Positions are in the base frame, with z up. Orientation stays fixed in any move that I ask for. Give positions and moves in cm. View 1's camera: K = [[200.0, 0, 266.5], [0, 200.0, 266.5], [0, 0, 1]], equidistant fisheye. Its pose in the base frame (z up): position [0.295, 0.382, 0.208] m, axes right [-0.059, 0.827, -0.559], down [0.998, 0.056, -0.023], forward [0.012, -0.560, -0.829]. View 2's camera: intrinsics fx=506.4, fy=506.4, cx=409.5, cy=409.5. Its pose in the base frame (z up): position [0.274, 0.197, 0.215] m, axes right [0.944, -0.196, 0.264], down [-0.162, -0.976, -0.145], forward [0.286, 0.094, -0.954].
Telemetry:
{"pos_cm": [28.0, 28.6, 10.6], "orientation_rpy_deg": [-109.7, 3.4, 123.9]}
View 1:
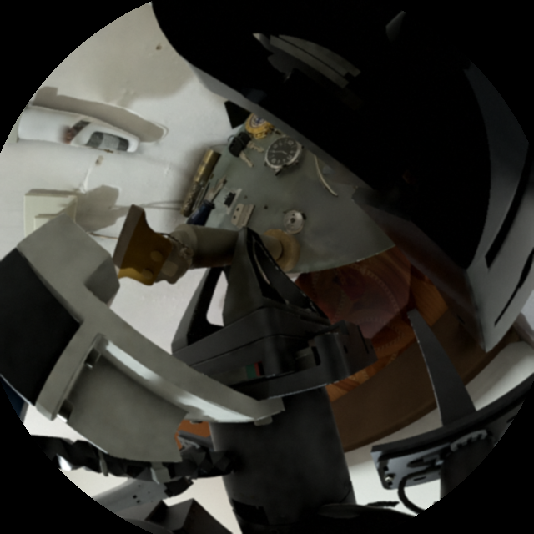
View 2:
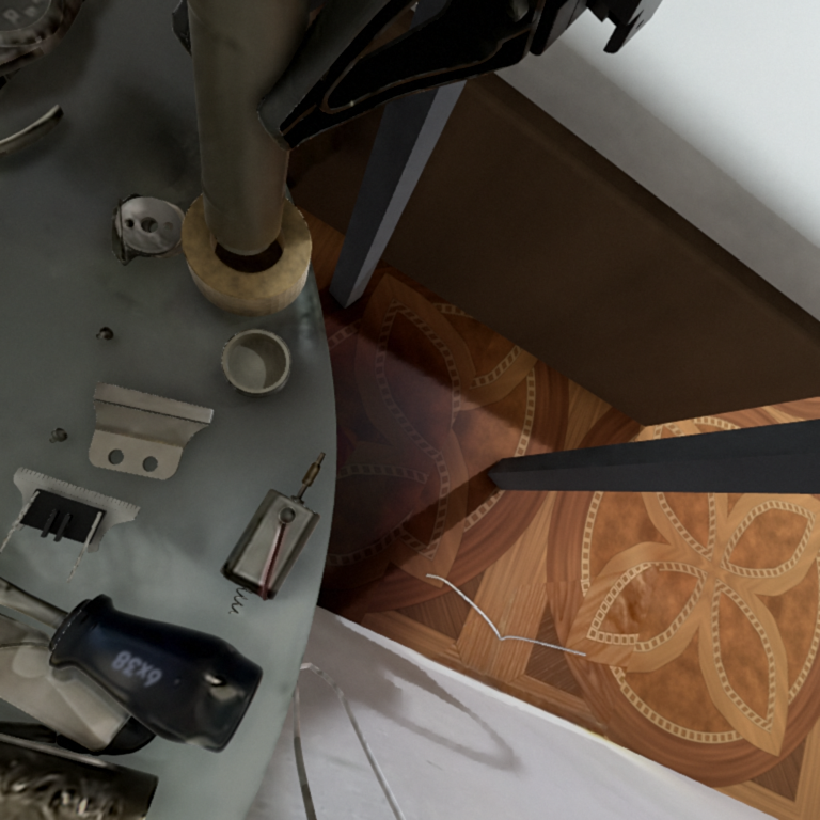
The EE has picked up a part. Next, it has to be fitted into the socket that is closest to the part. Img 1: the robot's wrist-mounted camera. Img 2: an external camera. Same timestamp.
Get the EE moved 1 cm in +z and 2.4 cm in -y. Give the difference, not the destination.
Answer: [0.0, -2.4, 1.0]

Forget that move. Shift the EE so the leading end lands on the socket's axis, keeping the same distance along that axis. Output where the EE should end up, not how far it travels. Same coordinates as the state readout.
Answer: [28.1, 28.4, 10.6]
